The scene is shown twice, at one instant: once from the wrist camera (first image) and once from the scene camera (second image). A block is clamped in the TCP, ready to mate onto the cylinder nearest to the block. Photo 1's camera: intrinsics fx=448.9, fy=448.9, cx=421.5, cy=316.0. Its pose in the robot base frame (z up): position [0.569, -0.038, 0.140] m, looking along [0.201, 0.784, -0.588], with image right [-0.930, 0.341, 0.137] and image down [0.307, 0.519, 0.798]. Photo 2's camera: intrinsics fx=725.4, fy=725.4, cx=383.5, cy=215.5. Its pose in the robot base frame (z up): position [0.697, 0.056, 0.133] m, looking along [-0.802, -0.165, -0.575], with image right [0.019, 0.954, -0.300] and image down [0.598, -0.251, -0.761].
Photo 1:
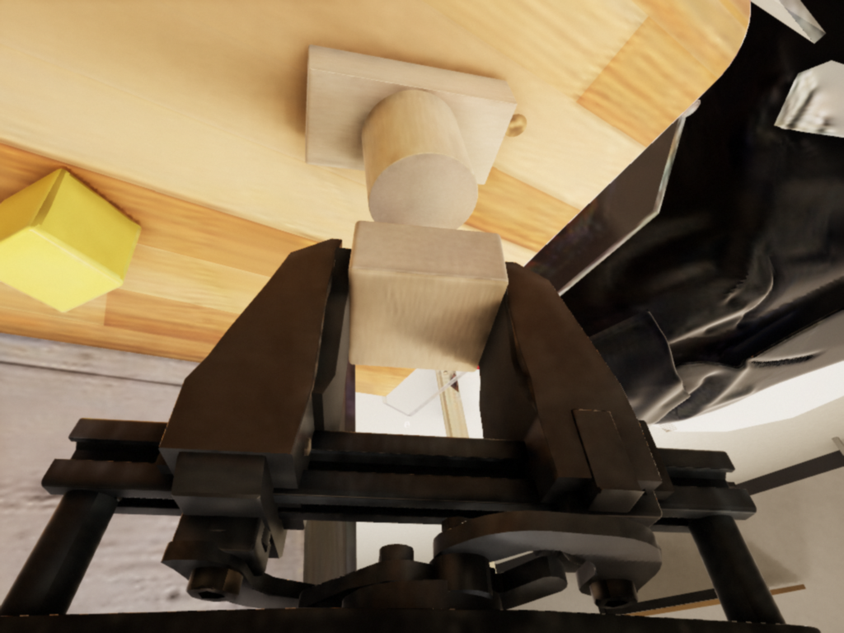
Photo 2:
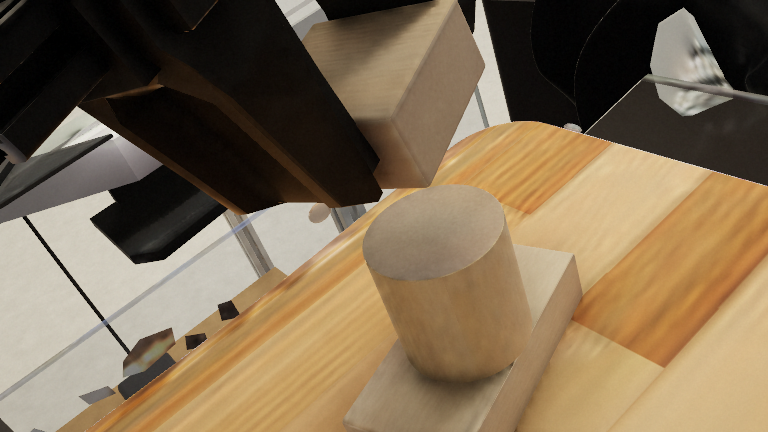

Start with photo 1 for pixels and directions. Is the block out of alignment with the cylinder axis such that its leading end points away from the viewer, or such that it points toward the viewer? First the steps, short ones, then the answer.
Leading end at [420, 279]
10 mm back along its center line: [420, 311]
If it were straight, that would be at [426, 314]
The difference has a component of 3.0 px toward the viewer
At about 2.77 px/mm, that's 3.0 / 2.77 = 1.1 mm
Its tail end leans asin(1.1 / 10) = 6° that way, so its leading end points away from the viewer
Final answer: Away
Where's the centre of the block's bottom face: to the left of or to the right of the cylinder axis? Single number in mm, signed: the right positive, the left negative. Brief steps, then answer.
Leading end at [420, 279], cylinder at [423, 202]
Gap along the axis ≈ 26.8 mm
Pushed straight on, it lands at [406, 203]
Its miss has a component of 16.8 px to the left
Scale that way ≈ 3.79 px/mm
Offset = 16.8 / 3.79 = 4.4 mm
Final answer: -4.4
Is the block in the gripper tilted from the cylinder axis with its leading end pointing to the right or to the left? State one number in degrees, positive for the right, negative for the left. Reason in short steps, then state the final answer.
Leading end at [420, 279]
10 mm back along its center line: [420, 311]
If it were straight, that would be at [426, 314]
The difference has a component of 5.4 px to the left
At about 4.66 px/mm, that's 5.4 / 4.66 = 1.2 mm
Its tail end leans asin(1.2 / 10) = 7° that way, so its leading end points to the right
Final answer: 7
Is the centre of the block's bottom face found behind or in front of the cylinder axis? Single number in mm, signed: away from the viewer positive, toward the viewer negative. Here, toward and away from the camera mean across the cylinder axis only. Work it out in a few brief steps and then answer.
Photo 1: leading end at [420, 279], cylinder at [423, 202]
Photo 2: leading end at [383, 130], cylinder at [431, 228]
Let g be the gap along the axis, d the offset away from photo 1's camera, and s the offset to the right in photo 1
s ≈ -4.4 mm
In photo 1 it looks 16.6 mm out along the axis: 0.64 g + 0.77 d + 0.02 s = 16.6
In photo 2 it looks 18.9 mm out along the axis: 0.8 g - 0.2 d + 0.57 s = 18.9
Solving: g = 26.6 mm, d = -0.5 mm
Final answer: -0.5
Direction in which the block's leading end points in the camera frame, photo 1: [-0.01, -0.75, 0.66]
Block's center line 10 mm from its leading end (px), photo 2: [358, 85]
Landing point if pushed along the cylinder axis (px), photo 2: [424, 244]
